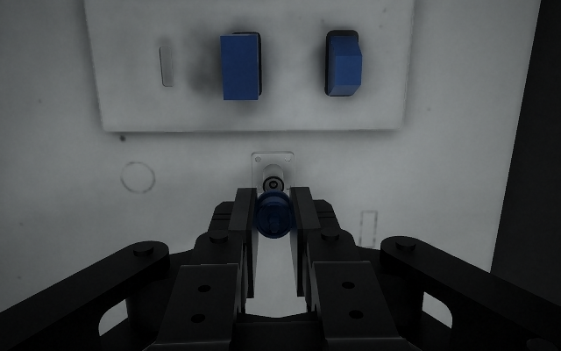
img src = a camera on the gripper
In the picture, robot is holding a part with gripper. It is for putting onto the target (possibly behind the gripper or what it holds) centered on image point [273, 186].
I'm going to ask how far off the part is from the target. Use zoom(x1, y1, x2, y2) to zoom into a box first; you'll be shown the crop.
zoom(210, 150, 330, 270)
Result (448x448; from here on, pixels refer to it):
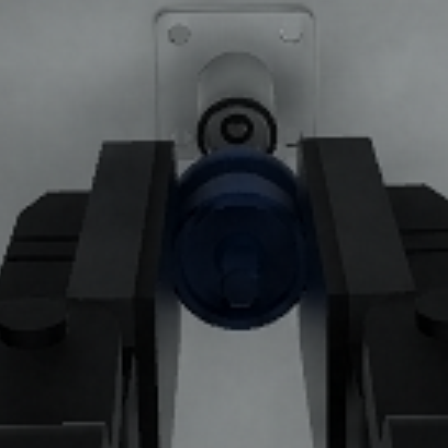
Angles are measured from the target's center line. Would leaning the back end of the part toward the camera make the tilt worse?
Yes
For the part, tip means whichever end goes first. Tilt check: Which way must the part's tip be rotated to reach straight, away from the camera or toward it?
The tip must be rotated 8° toward the camera.
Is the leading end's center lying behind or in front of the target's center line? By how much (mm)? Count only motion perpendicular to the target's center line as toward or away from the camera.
5 mm behind
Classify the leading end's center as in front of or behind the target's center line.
Behind
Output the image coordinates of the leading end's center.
(238, 215)
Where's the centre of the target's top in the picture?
(237, 137)
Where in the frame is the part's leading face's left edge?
(165, 217)
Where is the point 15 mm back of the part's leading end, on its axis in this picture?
(238, 262)
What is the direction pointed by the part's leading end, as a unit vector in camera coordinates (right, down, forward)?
[-0.02, -0.21, 0.98]
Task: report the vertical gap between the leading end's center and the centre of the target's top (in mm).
8
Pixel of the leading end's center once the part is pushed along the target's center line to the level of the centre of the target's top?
(237, 184)
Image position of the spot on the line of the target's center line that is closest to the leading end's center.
(237, 166)
